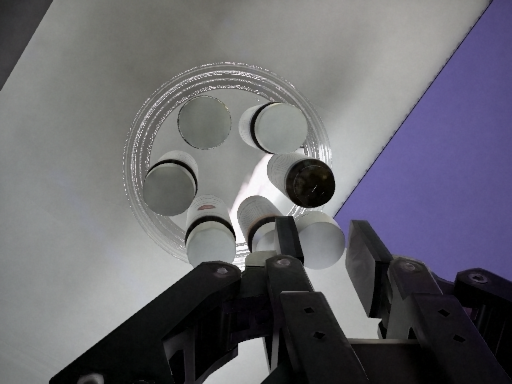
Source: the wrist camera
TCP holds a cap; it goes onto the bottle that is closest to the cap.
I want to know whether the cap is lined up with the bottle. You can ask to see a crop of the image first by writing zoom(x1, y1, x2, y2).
zoom(220, 130, 390, 300)
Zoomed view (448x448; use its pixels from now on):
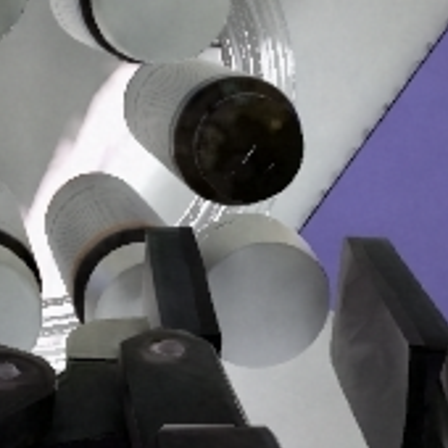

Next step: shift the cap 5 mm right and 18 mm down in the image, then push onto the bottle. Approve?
Not yet. That move goes the wrong way. Swing the cap's tail end 7.7° up in the image, pivoting on its leading end. Shift the cap 5 mm right and 18 mm up in the image. Then push it straight on.
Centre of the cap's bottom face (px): (242, 271)
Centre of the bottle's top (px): (252, 150)
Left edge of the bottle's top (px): (200, 151)
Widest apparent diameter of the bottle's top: 108 px
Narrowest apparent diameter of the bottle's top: 101 px
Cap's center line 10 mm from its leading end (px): (257, 297)
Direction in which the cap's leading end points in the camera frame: [-0.11, -0.30, 0.95]
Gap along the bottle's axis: 13 mm
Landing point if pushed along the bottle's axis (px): (222, 252)
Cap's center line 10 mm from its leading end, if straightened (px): (259, 288)
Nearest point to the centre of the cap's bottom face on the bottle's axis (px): (274, 162)
